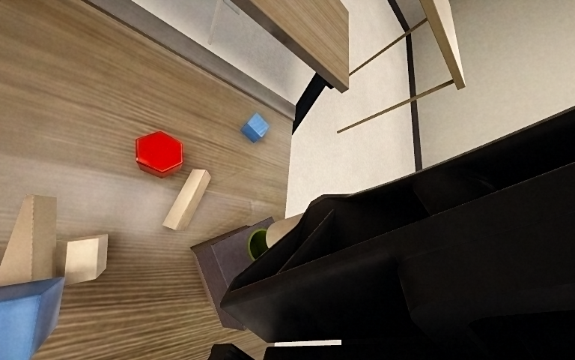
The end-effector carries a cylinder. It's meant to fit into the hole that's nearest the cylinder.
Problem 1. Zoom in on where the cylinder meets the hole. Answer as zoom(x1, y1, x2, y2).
zoom(220, 170, 320, 270)
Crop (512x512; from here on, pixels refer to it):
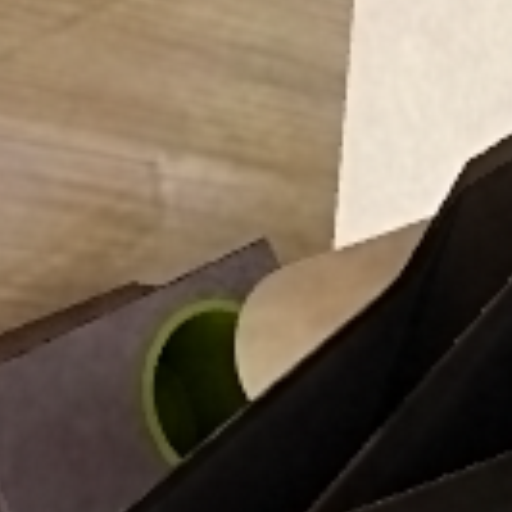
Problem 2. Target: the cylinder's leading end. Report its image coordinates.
(306, 346)
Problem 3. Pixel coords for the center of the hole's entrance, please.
(225, 389)
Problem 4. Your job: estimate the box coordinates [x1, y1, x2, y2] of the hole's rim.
[153, 309, 289, 478]
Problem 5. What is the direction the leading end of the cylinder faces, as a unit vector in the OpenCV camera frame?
[-0.55, 0.36, 0.75]
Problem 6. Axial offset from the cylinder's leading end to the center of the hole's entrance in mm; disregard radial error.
32.4 mm
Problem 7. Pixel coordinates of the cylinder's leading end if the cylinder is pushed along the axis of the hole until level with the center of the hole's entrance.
(209, 386)
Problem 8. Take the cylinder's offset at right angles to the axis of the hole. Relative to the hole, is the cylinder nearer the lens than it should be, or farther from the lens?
Nearer
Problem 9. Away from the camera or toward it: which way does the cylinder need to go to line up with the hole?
away
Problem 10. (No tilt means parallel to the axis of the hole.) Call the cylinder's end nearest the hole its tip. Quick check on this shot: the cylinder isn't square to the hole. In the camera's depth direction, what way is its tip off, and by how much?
Away from the camera, 10°
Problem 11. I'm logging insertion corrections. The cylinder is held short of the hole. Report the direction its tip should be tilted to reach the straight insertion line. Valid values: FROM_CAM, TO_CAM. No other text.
TO_CAM
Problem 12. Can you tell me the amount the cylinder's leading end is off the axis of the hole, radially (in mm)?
3.7
